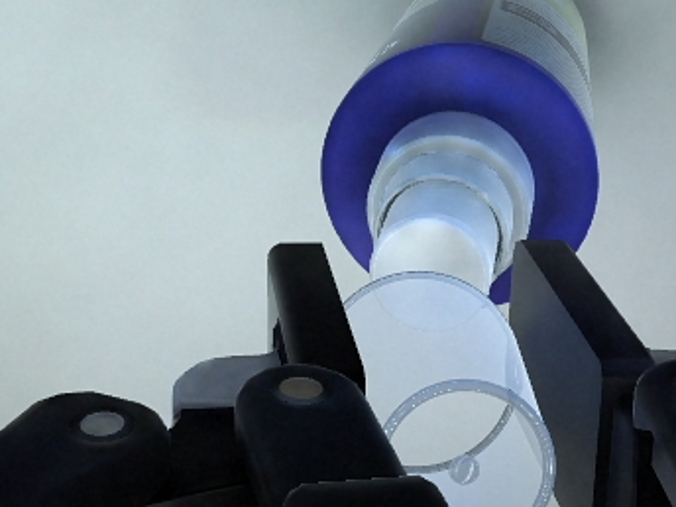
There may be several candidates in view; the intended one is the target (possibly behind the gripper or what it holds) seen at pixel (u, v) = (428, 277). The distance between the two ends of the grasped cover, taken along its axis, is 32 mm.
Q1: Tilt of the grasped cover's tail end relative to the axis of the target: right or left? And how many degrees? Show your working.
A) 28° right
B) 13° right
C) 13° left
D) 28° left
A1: Leading end at (417, 371)
30 mm back along its center line: (461, 464)
If it were straight, that would be at (386, 490)
The difference has a component of 65.8 px right
At about 9.93 px/mm, that's 65.8 / 9.93 = 6.6 mm
Its tail end leans asin(6.6 / 30) = 13° that way, so its leading end points left
Answer: B
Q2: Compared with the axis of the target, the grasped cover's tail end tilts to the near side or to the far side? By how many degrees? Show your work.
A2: Leading end at (417, 371)
30 mm back along its center line: (461, 464)
If it were straight, that would be at (386, 490)
The difference has a component of 42.6 px to the near side
At about 8.8 px/mm, that's 42.6 / 8.8 = 4.8 mm
Its tail end leans asin(4.8 / 30) = 9° that way, so its leading end points to the far side
Answer: Near side, 9°
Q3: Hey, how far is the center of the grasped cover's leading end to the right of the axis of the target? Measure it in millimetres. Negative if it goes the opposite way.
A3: 1.7
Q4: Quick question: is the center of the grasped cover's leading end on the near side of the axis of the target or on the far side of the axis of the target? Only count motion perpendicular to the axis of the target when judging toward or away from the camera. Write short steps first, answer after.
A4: Leading end at (417, 371), target at (428, 277)
Gap along the axis ≈ 28.3 mm
Pushed straight on, it lands at (437, 291)
Its miss has a component of 11.0 px to the far side
Scale that way ≈ 6.48 px/mm
Offset = 11.0 / 6.48 = 1.7 mm
Answer: Far side
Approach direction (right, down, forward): [0.24, -0.17, 0.95]
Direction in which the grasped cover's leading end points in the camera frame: [-0.01, -0.07, 1.00]
